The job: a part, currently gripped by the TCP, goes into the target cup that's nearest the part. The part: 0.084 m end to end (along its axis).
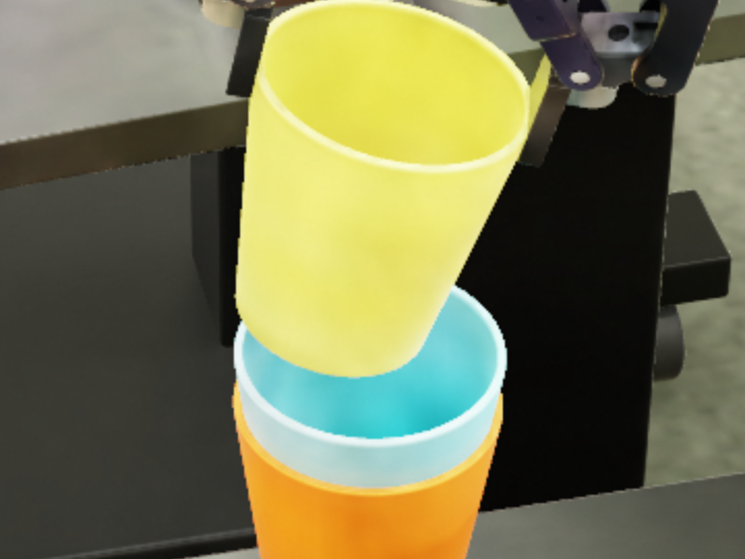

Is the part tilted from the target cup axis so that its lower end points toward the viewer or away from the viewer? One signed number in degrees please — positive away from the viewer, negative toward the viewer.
-3

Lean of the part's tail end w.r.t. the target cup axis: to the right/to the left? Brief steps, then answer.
Lower end at (329, 316)
50 mm back along its center line: (368, 178)
If it were straight, that would be at (333, 179)
The difference has a component of 34.2 px to the right
At about 3.6 px/mm, that's 34.2 / 3.6 = 9.5 mm
Its tail end leans asin(9.5 / 50) = 11° that way, so its lower end points to the left
Answer: right

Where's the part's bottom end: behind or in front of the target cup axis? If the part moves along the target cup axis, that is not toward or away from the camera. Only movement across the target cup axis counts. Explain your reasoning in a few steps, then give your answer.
Lower end at (329, 316), target cup at (369, 351)
Gap along the axis ≈ 14.6 mm
Pushed straight in, it lands at (328, 354)
Its miss has a component of 5.0 px toward the viewer
Scale that way ≈ 2.3 px/mm
Offset = 5.0 / 2.3 = 2.2 mm
Answer: in front

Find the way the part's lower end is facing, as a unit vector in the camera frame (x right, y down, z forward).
[-0.21, 0.79, 0.57]

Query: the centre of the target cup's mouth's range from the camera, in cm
108.8 cm
